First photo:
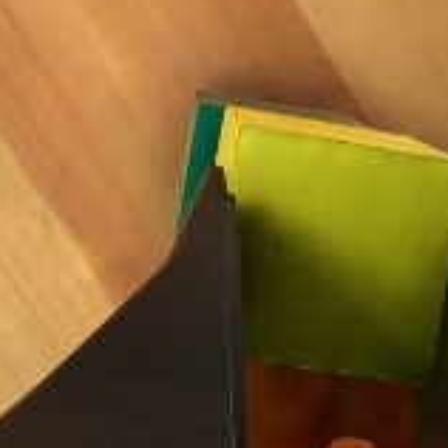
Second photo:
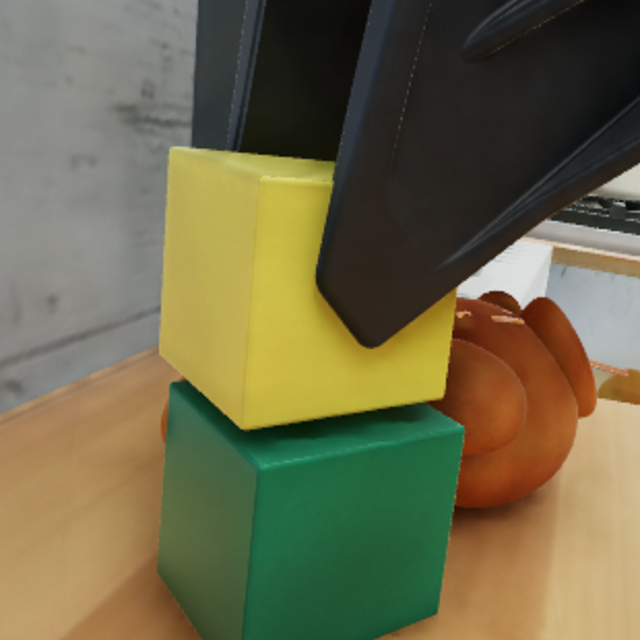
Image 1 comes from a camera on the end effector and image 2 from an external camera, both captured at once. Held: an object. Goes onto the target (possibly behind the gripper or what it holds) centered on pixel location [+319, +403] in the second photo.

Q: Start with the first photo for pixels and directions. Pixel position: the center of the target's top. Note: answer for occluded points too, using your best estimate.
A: (275, 209)
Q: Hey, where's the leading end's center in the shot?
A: (302, 210)
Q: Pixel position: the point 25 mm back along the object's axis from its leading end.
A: (331, 249)
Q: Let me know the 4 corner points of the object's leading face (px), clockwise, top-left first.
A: (225, 104), (410, 136), (378, 315), (192, 286)
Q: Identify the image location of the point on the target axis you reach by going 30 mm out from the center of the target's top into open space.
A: (301, 259)
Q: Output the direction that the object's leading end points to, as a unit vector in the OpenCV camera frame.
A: [-0.10, 0.00, 0.99]
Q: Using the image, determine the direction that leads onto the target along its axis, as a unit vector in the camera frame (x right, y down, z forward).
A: [-0.10, -0.01, 1.00]
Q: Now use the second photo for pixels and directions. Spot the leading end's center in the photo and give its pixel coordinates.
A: (301, 377)
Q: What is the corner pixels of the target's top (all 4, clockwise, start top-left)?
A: (166, 380), (358, 360), (469, 426), (259, 467)
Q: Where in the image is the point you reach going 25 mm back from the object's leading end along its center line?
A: (317, 199)
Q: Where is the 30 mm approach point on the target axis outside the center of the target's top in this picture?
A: (342, 186)
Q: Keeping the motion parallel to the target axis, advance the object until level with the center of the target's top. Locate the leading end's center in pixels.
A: (299, 394)
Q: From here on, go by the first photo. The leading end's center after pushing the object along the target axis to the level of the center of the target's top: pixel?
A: (300, 207)
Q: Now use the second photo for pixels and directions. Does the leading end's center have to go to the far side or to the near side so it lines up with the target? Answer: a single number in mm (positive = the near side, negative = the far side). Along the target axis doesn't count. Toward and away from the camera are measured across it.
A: 2.9
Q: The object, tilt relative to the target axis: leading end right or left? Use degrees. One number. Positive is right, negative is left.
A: 1
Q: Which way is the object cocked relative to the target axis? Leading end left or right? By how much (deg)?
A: Right, 1 deg
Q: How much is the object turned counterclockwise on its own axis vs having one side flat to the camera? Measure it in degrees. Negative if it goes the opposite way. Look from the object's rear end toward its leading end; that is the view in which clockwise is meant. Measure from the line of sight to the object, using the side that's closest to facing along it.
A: 27
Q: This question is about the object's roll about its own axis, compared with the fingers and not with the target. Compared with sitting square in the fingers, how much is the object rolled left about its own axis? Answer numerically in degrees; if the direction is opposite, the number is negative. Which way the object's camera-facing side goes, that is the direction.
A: -1
